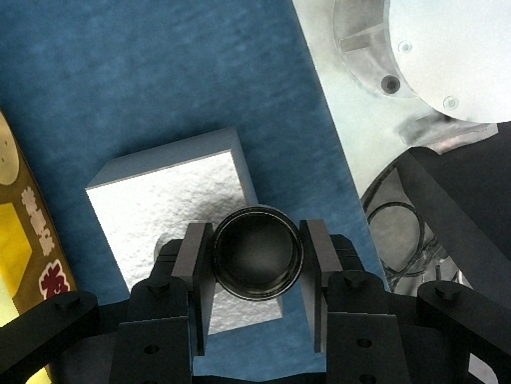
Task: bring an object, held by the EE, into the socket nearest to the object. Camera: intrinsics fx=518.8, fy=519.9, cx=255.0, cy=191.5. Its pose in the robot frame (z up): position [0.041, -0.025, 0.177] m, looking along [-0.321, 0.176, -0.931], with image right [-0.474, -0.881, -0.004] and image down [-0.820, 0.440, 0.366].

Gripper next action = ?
Swing the object's tail end 16 degrees away from the camera, pivoting on its leading end. Shift the object 18 mm left and 10 mm away from the camera. Then slide it straight in.
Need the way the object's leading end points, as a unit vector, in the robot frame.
[-0.24, 0.13, -0.96]
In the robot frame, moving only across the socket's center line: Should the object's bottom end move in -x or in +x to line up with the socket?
+x
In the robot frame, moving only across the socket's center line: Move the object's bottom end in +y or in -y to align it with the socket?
+y
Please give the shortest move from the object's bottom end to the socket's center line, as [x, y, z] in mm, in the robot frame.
[2.4, 20.7, 0.0]
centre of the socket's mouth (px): [197, 259]
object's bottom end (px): [256, 246]
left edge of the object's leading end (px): [213, 241]
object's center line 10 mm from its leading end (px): [257, 253]
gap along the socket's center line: 6 mm
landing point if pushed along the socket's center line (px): [256, 238]
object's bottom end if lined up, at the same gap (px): [195, 268]
